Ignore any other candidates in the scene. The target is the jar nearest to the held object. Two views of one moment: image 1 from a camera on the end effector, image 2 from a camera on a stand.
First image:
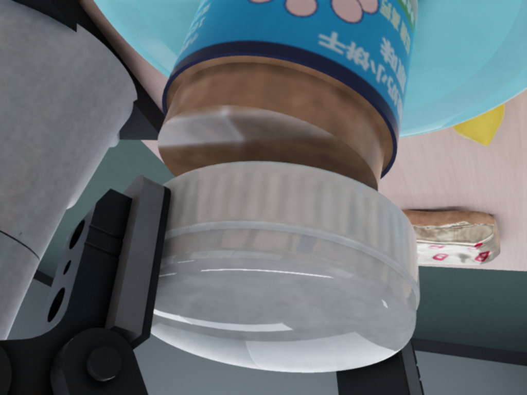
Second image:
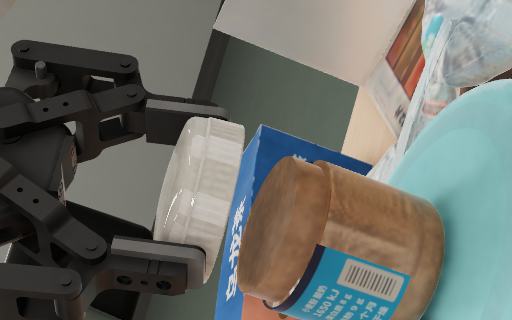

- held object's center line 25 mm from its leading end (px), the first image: x=266, y=336

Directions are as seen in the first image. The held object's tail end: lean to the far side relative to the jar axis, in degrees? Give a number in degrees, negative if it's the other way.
-8

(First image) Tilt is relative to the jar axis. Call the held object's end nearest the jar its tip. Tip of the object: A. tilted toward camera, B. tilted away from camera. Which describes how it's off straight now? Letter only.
B
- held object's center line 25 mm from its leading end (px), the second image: x=167, y=190
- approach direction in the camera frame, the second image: [0.91, 0.33, 0.26]
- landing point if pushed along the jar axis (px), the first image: x=292, y=182

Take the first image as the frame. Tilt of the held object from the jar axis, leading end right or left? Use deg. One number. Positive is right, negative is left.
-7

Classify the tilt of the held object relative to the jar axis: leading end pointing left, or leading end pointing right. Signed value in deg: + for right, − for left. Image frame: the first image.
-7
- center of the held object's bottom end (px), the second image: x=224, y=204
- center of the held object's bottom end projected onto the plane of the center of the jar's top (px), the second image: x=262, y=218
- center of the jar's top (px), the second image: x=266, y=223
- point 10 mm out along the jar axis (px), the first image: x=256, y=208
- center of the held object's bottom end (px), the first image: x=276, y=243
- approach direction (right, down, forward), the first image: [0.24, -0.87, 0.43]
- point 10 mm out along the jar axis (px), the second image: x=244, y=216
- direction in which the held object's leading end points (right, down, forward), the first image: [0.11, -0.82, 0.56]

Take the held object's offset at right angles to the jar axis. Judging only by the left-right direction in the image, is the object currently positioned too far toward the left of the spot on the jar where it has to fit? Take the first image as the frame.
No
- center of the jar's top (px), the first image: x=265, y=176
